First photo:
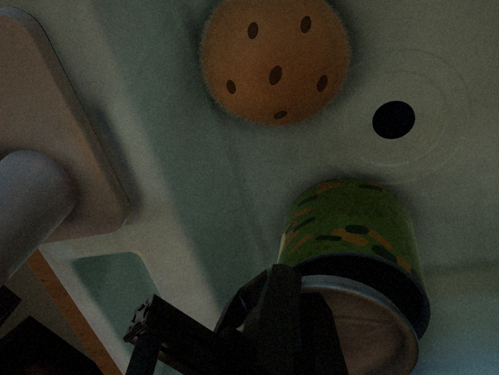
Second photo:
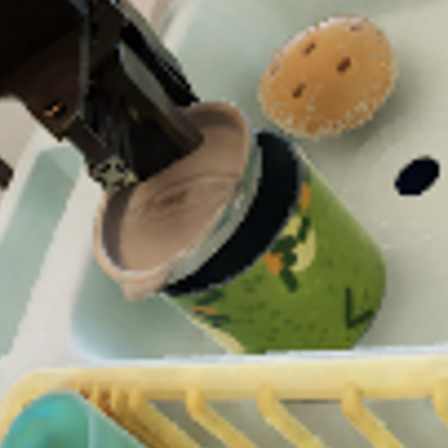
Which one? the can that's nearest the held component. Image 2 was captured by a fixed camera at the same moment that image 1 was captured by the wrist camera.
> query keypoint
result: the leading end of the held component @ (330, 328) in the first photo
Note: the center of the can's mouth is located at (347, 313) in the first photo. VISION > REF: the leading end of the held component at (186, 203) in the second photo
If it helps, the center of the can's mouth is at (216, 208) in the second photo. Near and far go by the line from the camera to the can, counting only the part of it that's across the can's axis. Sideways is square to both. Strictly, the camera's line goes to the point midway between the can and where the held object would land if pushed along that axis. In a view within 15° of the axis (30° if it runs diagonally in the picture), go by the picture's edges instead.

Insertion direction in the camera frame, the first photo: [0.17, -0.52, 0.84]
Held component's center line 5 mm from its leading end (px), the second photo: (176, 194)
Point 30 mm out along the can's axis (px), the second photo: (159, 150)
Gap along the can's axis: 6.2 mm
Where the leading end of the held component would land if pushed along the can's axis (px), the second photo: (197, 214)
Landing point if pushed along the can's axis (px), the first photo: (330, 317)
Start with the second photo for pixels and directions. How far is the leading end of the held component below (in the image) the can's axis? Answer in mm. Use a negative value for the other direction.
5.4
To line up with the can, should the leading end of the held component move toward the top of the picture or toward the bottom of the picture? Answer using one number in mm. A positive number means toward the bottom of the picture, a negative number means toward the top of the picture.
-5.4
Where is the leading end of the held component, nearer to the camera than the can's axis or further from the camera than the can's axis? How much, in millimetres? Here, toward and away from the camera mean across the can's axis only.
4.9 mm further
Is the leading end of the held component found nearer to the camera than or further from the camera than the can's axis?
Further
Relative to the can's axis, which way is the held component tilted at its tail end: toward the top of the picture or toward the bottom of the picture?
Down
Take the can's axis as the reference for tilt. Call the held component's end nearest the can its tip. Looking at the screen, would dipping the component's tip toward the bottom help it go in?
Yes
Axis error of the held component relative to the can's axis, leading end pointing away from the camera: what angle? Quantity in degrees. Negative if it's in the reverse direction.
-1
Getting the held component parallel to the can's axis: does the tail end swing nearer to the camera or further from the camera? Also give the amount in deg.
1° nearer
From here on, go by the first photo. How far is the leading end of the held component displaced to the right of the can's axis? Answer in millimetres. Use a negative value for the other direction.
-6.8
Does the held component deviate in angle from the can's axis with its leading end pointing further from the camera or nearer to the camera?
Nearer
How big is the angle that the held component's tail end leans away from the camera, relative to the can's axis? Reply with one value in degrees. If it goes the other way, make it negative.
2
